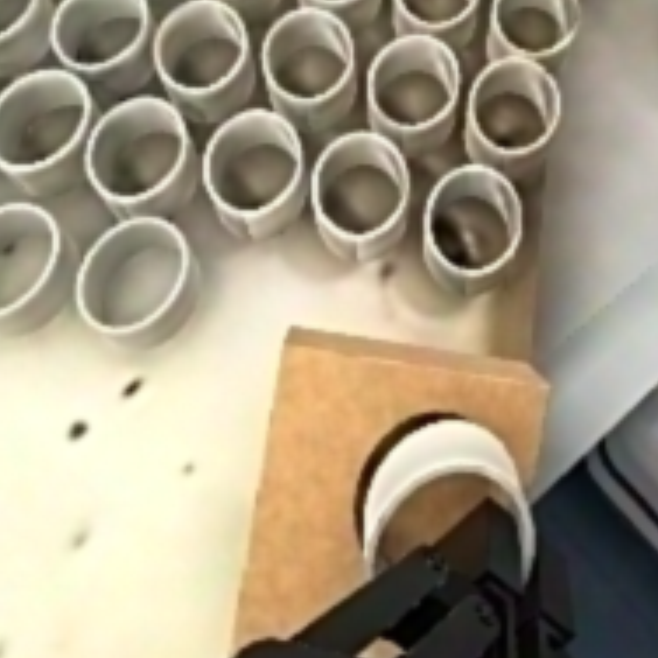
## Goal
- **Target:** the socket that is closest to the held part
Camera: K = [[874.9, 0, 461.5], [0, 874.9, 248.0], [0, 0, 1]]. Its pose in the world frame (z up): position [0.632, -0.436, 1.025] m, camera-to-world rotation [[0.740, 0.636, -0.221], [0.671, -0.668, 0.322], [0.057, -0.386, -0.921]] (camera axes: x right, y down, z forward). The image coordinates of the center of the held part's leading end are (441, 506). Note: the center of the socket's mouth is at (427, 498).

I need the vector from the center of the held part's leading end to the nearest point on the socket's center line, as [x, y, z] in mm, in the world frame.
[0.7, -2.7, -1.1]
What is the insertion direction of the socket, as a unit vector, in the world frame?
[-0.35, 0.27, -0.90]
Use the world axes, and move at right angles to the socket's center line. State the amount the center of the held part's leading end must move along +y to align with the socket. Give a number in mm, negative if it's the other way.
-3
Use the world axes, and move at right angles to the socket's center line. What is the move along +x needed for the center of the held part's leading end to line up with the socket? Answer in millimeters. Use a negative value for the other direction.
1
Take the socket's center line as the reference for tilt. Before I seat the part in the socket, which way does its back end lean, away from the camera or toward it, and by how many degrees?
Away from the camera, by 7.6 degrees.
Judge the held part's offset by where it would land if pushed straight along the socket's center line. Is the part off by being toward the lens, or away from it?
Toward the lens, 2 mm.
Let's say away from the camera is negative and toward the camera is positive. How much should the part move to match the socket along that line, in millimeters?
-2 mm
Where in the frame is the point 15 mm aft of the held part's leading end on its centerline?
(448, 550)
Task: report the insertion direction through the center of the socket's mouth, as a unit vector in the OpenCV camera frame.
[-0.13, -0.06, 0.99]
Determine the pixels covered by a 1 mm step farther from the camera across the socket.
4.9
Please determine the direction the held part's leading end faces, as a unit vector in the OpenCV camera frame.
[-0.10, -0.20, 0.97]
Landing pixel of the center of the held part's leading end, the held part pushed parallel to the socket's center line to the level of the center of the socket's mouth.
(434, 485)
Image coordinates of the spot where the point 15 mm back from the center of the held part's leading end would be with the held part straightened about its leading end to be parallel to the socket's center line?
(451, 538)
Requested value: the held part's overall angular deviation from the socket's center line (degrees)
8.6°
